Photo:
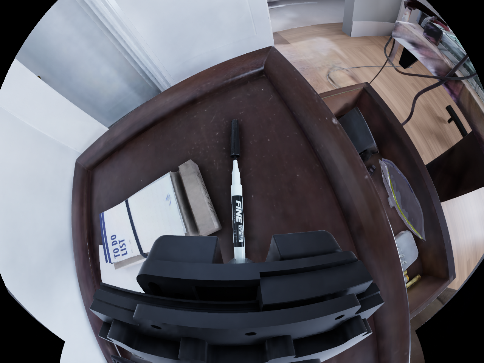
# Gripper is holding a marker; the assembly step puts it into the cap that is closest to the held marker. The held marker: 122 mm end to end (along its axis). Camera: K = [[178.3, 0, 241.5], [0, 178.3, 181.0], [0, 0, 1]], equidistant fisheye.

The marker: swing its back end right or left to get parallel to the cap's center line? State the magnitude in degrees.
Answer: left, 1 degree
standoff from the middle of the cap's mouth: 0.6 mm
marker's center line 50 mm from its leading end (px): (237, 202)

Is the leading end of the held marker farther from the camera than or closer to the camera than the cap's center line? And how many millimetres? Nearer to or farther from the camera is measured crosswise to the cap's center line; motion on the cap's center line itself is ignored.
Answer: Can't tell exactly from this view: probably between 11.0 mm closer and 1.0 mm farther. I'd look again from closer, or from another side.
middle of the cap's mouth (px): (235, 156)
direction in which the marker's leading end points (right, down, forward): [-0.05, -0.93, 0.35]
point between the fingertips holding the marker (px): (239, 261)
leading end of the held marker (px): (235, 156)
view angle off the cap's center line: 65 degrees
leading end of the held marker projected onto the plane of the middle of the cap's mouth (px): (235, 155)
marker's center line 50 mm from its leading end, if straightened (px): (235, 203)

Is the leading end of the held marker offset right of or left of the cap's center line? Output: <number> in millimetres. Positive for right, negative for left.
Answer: 0.0
